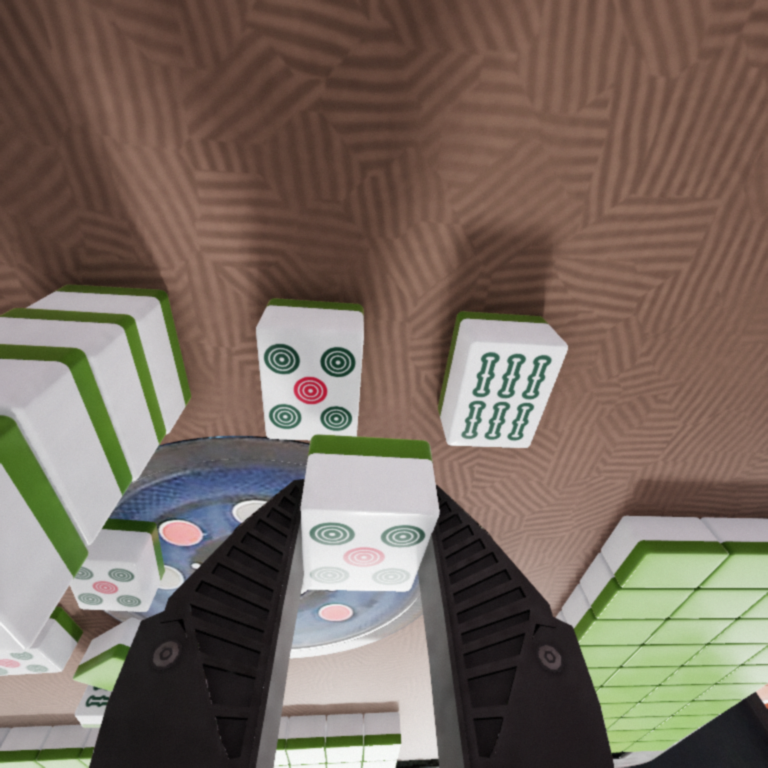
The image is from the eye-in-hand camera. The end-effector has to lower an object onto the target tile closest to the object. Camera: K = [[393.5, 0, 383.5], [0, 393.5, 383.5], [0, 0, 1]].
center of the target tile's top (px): (310, 391)
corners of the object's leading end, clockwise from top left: (310, 431), (430, 438), (405, 524), (311, 520)
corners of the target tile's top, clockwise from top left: (253, 325), (364, 332), (356, 443), (265, 440)
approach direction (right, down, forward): [-0.05, -0.56, 0.83]
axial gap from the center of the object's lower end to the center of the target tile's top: 26.4 mm
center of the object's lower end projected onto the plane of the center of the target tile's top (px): (364, 432)
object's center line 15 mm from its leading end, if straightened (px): (365, 521)
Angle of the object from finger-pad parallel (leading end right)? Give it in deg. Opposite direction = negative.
-1
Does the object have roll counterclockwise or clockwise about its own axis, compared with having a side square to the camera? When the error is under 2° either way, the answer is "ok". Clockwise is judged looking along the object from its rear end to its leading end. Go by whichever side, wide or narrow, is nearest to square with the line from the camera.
clockwise
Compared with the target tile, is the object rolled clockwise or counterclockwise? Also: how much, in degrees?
1° clockwise
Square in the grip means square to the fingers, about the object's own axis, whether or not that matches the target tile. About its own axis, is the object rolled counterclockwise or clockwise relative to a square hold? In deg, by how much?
2° clockwise
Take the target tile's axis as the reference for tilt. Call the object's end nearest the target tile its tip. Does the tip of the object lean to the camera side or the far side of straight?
It leans to the camera side, by 7°.
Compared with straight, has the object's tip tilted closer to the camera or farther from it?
Closer to the camera.
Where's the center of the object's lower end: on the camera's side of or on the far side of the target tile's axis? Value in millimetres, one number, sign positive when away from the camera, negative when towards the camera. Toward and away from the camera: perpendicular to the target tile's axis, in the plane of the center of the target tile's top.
18.1
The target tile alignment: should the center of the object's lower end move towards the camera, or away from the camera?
towards
